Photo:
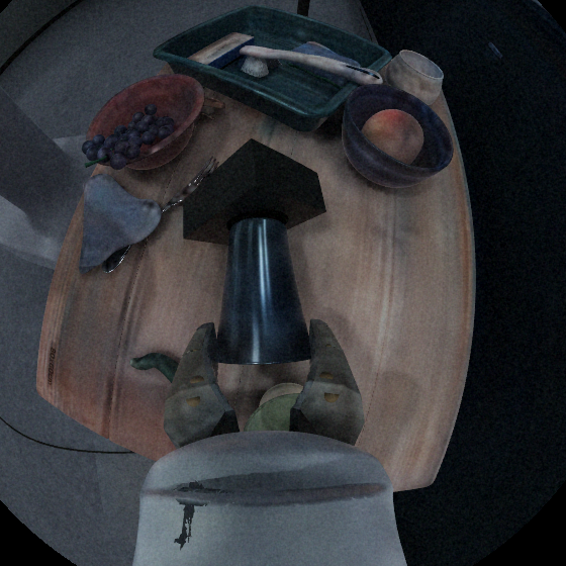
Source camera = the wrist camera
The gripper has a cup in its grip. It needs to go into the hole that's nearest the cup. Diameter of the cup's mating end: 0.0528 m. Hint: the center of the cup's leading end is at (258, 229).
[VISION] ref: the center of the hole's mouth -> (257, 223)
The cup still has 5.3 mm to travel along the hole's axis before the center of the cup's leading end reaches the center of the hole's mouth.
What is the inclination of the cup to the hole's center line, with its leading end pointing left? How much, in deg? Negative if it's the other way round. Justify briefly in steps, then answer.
Leading end at (258, 229)
50 mm back along its center line: (260, 287)
If it were straight, that would be at (265, 287)
The difference has a component of 5.4 px left
At about 1.26 px/mm, that's 5.4 / 1.26 = 4.3 mm
Its rear end leans asin(4.3 / 50) = 5° that way, so its leading end points right
=> -5

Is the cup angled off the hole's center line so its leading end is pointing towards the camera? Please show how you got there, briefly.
If it were straight, the cup would be seen about 69° from end-on
It's seen about 65° from end-on
Its rear end leans 69 - 65 = 4° towards the camera, so its leading end points away from the camera
=> No

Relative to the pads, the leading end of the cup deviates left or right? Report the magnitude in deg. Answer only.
0°
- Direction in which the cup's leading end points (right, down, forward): [-0.05, -0.95, 0.32]
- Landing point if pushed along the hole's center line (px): (257, 223)
